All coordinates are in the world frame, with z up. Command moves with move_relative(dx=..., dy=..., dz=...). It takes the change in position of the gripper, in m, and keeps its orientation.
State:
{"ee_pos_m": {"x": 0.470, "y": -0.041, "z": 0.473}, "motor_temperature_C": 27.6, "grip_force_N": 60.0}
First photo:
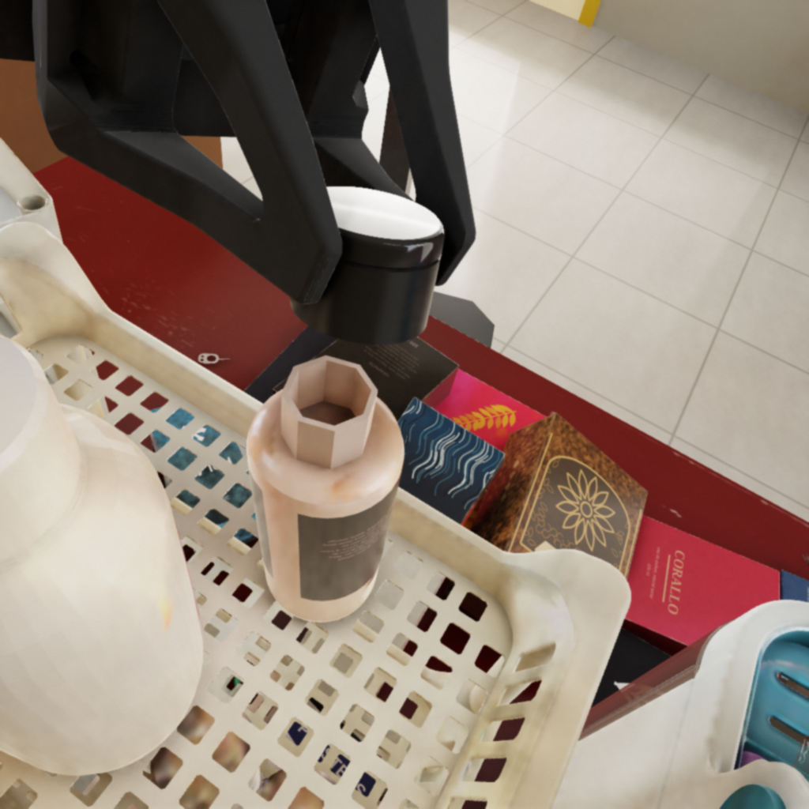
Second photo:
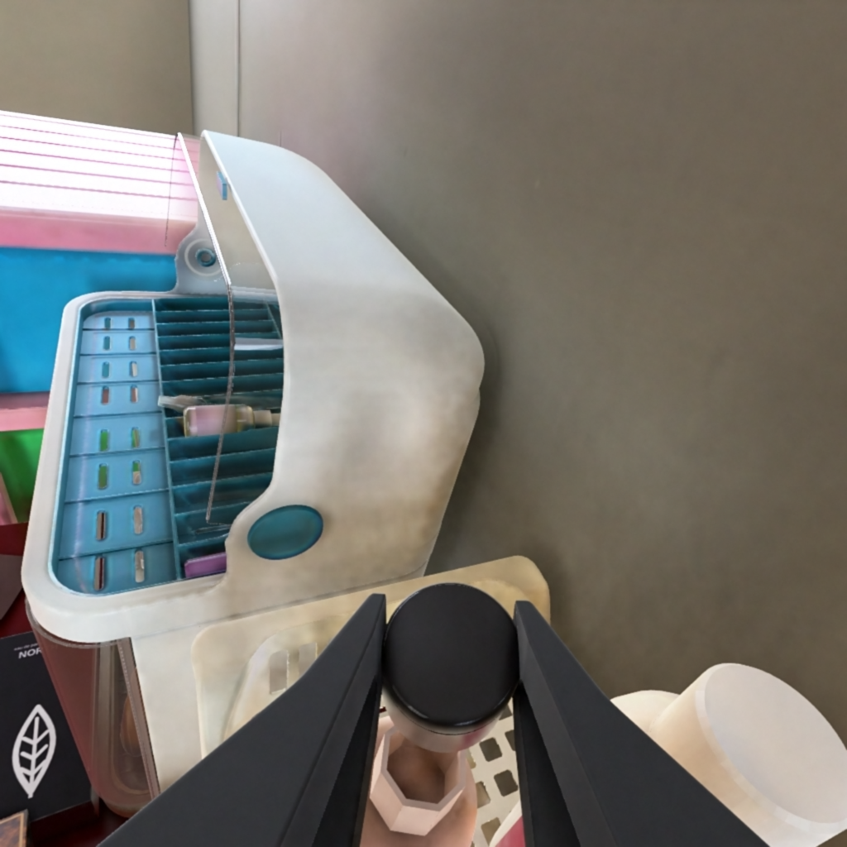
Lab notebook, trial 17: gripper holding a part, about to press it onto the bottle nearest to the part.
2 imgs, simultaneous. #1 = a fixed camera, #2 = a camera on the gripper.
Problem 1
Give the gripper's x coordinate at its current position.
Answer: 0.470 m

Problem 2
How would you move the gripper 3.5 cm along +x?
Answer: move_relative(dx=0.035, dy=0.000, dz=0.000)

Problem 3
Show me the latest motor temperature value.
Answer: 27.6 C
